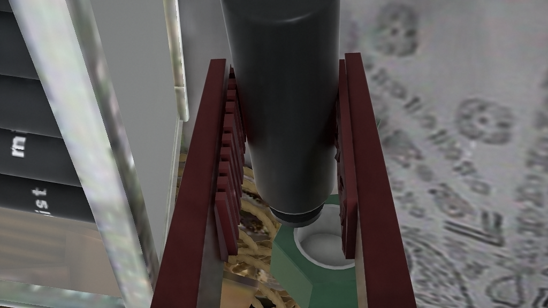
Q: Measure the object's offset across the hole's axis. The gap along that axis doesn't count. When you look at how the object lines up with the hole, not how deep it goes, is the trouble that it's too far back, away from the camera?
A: No

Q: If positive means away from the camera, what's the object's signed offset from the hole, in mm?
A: -3 mm

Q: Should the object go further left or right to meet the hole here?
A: right

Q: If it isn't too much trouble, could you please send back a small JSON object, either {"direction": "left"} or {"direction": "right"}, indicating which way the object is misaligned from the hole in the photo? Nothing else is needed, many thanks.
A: {"direction": "left"}

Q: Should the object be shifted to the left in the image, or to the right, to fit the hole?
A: It should be shifted to the right.

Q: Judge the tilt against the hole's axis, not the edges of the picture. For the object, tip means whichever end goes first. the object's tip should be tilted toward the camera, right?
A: yes

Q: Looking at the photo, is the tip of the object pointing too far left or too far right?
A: It's pointing too far right.
